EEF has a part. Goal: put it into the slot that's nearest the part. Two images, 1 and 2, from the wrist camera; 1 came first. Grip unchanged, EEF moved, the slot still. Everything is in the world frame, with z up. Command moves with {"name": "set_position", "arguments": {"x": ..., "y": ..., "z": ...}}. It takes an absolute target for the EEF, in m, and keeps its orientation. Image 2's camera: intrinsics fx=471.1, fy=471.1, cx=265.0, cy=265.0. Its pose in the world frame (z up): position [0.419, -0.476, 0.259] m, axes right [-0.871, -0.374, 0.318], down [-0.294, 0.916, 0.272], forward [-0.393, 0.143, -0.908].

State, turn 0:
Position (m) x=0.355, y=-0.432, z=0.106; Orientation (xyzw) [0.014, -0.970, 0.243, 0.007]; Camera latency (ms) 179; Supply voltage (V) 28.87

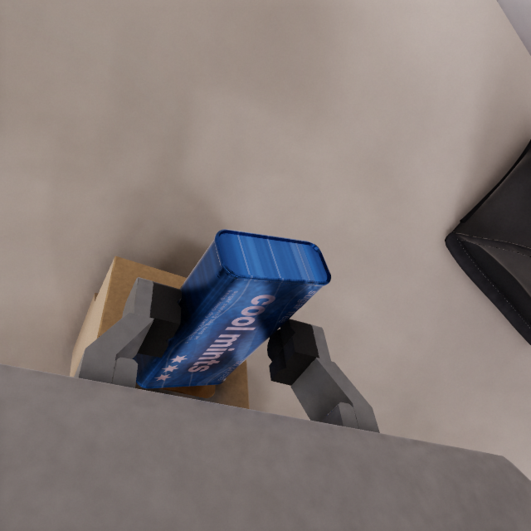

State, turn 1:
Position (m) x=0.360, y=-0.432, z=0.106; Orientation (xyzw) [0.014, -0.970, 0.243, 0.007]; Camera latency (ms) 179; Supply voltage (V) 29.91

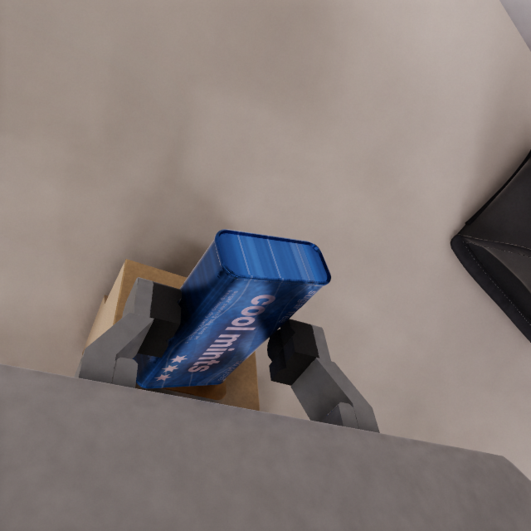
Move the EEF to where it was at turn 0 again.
{"name": "set_position", "arguments": {"x": 0.355, "y": -0.432, "z": 0.106}}
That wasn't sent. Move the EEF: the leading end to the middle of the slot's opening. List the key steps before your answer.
Now at x=0.360, y=-0.432, z=0.106
Move by x=-0.001, y=0.002, z=0.000
x: 0.360 - 0.001 = 0.359
y: -0.432 + 0.002 = -0.430
z: 0.106 + 0.000 = 0.106
Answer: {"name": "set_position", "arguments": {"x": 0.359, "y": -0.430, "z": 0.106}}
